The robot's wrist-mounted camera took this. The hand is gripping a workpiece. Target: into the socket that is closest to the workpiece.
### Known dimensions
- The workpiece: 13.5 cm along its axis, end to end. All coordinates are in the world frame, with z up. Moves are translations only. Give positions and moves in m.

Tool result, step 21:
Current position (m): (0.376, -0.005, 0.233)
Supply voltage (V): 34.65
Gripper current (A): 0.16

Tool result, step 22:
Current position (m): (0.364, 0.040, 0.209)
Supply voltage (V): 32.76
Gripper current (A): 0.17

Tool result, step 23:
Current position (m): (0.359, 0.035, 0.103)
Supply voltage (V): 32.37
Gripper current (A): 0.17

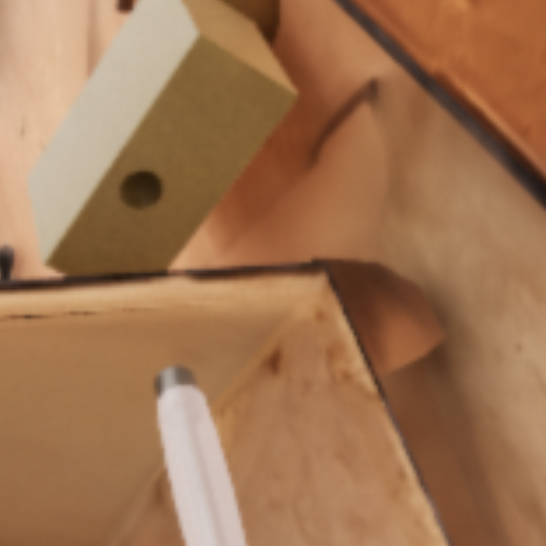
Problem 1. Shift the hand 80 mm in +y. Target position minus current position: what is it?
(0.000, 0.080, 0.000)
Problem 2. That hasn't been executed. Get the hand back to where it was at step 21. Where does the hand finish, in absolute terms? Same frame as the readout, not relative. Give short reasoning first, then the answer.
Now at (0.359, 0.035, 0.103)
Move by (0.017, -0.040, 0.130)
x: 0.359 + 0.017 = 0.376
y: 0.035 - 0.040 = -0.005
z: 0.103 + 0.130 = 0.233
Answer: (0.376, -0.005, 0.233)
